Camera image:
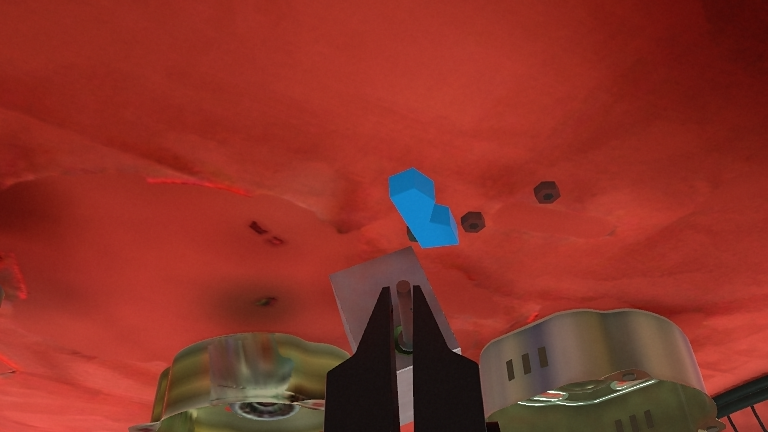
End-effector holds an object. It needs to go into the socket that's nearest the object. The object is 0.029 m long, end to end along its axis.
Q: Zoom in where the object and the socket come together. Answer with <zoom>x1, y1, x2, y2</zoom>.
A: <zoom>350, 270, 480, 400</zoom>
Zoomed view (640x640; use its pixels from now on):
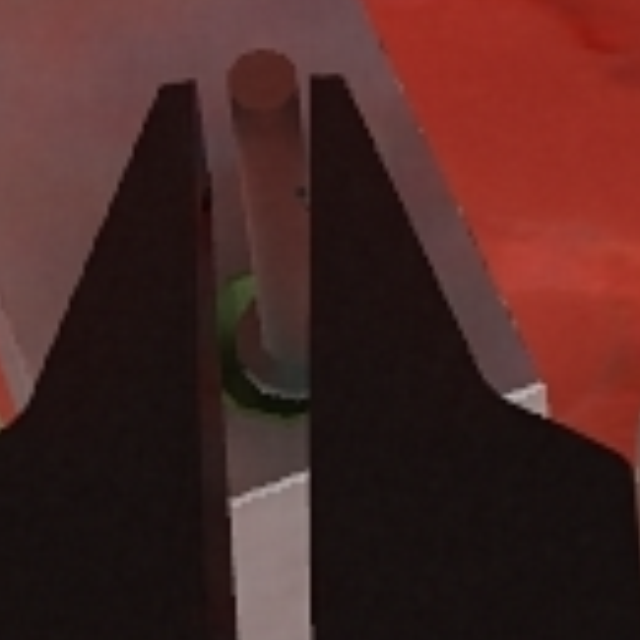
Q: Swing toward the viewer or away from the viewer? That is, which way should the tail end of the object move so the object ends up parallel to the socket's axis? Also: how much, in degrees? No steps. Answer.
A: Away, 1°
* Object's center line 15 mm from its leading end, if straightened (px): (274,215)
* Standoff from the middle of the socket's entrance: 2 mm
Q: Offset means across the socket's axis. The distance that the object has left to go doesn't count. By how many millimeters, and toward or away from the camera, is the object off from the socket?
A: 2 mm toward the camera.
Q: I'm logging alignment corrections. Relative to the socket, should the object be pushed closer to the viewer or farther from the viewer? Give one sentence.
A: It should be pushed farther from the viewer.
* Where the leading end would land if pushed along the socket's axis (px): (300,378)
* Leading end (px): (296,357)
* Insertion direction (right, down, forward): [0.10, 0.60, 0.79]
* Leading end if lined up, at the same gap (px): (281,319)
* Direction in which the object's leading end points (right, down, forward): [0.08, 0.59, 0.81]
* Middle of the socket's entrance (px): (285,340)
